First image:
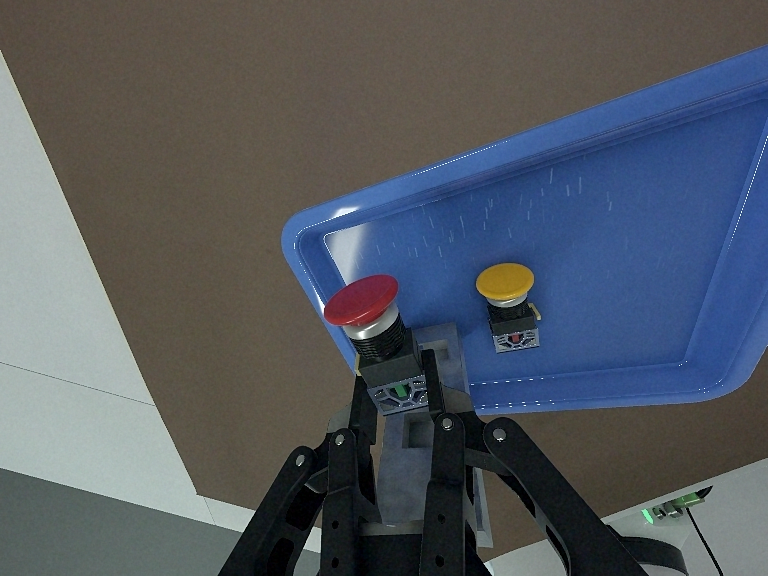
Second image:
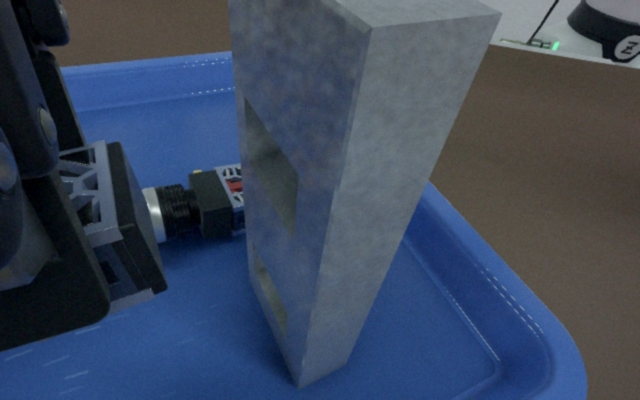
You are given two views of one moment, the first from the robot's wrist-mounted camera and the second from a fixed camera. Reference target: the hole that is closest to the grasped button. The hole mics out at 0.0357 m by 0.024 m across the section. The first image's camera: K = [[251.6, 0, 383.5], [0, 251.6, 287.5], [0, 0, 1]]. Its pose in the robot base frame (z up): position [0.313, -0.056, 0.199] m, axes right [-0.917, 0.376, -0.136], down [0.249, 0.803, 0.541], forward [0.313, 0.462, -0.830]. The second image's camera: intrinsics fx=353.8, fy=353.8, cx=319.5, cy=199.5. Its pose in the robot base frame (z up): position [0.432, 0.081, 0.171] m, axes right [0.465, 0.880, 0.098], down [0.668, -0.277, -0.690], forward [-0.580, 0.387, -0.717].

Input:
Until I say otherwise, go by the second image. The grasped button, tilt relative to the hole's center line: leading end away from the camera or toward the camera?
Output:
Toward
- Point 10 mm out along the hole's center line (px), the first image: (423, 420)
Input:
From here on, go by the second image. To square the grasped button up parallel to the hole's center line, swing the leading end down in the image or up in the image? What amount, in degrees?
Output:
Down, 2.4°
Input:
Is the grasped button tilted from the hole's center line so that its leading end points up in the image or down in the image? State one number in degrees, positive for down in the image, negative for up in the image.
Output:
-2.4
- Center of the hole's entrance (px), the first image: (428, 428)
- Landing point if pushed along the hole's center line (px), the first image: (426, 425)
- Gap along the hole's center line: 33.1 mm
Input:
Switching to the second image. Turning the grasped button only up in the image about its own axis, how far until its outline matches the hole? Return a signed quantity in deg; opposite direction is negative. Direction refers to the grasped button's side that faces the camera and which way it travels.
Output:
-8.2
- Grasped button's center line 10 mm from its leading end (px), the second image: (97, 225)
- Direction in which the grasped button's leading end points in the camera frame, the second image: [0.88, -0.32, 0.35]
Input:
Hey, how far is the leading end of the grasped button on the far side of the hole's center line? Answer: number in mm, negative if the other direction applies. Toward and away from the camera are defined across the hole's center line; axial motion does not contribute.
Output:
0.6
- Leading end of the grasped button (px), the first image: (410, 395)
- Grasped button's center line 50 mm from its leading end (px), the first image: (379, 334)
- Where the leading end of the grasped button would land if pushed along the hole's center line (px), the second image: (270, 176)
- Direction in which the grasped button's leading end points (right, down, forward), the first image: [0.37, 0.83, 0.42]
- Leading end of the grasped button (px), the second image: (143, 211)
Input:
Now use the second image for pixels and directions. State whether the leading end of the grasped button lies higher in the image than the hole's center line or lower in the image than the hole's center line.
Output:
Lower
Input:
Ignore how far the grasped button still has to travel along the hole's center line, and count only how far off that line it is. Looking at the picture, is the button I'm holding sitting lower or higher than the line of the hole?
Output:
lower
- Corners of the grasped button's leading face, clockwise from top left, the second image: (119, 139), (147, 202), (169, 290), (136, 223)
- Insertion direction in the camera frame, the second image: [0.88, -0.28, 0.39]
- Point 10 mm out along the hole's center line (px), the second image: (233, 176)
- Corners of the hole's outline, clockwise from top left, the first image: (404, 413), (453, 409), (456, 446), (401, 448)
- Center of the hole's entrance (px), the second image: (268, 167)
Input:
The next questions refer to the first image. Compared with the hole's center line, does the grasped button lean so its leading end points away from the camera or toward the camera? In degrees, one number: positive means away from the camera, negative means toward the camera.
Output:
-2.8
